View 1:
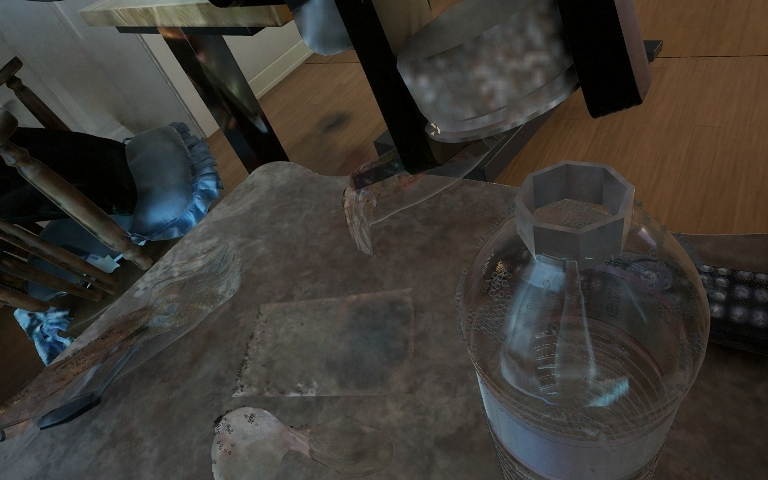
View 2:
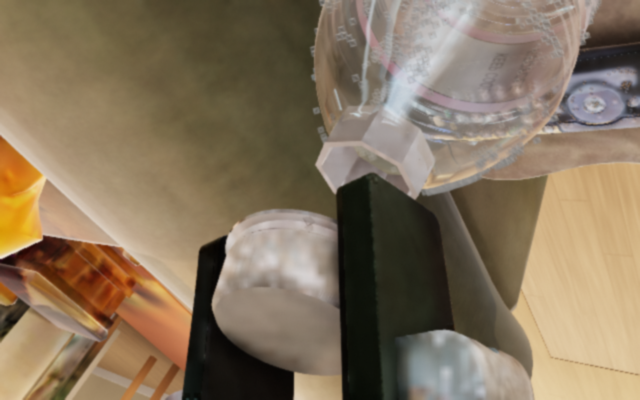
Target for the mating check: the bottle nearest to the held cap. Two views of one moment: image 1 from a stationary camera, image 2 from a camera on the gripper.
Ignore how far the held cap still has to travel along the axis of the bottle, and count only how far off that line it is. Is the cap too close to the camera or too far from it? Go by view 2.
Too close
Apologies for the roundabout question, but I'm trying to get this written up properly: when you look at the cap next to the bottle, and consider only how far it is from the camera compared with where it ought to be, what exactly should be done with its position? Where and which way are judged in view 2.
Move it farther from the camera
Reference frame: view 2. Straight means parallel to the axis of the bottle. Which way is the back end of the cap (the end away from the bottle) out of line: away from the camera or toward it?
Toward it
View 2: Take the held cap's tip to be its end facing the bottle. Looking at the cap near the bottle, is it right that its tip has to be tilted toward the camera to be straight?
Yes
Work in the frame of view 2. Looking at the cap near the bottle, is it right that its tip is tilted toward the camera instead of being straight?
No
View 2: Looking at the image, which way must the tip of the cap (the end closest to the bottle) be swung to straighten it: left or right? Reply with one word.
right
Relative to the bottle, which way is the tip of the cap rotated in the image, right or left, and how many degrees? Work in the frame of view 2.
Left, 10.5 degrees
